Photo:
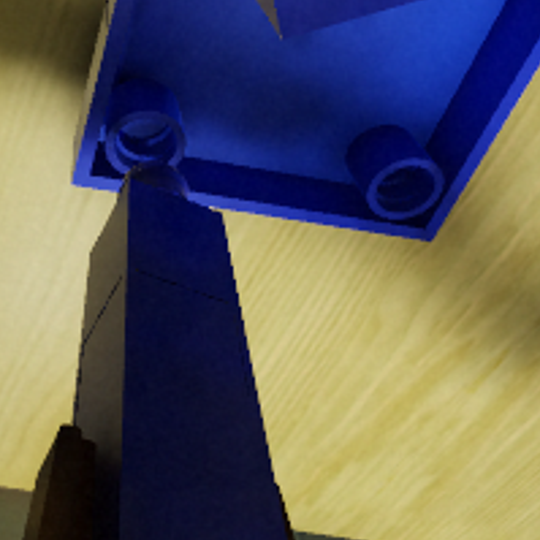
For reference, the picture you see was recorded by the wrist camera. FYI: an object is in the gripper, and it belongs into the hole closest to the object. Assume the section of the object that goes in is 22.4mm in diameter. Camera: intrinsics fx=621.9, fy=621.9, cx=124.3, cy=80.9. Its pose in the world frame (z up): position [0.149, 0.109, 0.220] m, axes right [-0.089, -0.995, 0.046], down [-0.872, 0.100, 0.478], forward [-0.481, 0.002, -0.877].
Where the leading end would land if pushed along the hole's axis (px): (145, 128)
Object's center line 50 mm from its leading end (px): (157, 295)
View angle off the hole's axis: 35°
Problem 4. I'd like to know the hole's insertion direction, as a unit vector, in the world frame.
[0.00, 0.00, -1.00]
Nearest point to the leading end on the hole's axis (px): (153, 204)
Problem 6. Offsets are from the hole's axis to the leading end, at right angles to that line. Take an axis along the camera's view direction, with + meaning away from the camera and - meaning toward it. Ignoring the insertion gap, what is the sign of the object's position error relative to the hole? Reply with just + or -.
-
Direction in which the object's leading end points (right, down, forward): [0.02, -0.42, 0.91]
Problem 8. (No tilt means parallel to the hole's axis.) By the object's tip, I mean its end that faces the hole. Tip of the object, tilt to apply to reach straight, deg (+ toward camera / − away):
4°
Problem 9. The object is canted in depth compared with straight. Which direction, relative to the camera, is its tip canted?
Away from the camera
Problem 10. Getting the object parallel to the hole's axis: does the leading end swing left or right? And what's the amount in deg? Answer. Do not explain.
Left, 3°
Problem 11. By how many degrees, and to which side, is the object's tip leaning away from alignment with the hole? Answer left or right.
3 degrees, right
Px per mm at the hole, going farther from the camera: 2.1
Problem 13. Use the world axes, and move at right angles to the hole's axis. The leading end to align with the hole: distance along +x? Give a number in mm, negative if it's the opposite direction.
-8
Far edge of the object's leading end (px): (156, 210)
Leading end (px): (153, 185)
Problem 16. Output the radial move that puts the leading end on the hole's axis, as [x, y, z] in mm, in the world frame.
[-8.0, 0.4, 0.0]
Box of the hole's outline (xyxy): [113, 118, 177, 171]
